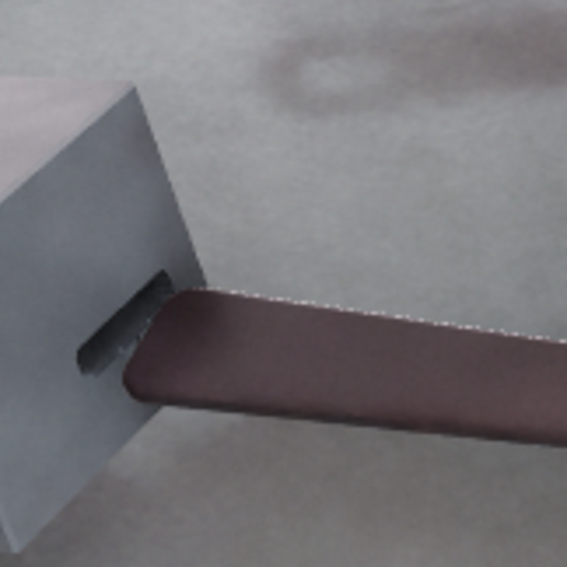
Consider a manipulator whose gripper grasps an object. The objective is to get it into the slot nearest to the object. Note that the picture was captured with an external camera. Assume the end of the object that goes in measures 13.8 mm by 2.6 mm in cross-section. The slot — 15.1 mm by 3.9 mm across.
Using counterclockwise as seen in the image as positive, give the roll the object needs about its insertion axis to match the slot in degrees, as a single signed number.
-12.0
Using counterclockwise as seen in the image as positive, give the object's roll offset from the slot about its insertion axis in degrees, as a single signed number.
12.0
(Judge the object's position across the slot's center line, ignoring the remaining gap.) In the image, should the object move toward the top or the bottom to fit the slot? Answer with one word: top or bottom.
top
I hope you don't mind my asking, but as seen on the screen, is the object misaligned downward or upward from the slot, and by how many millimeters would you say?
Downward, 1.3 mm
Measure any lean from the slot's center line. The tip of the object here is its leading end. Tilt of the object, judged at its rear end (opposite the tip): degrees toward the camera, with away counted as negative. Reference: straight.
-7.2°
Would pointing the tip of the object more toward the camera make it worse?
Yes
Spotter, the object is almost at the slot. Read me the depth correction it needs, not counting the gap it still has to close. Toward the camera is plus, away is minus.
-1.4 mm
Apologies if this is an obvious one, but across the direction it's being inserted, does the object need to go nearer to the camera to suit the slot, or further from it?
further
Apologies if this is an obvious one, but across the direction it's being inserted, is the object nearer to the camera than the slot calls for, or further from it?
nearer
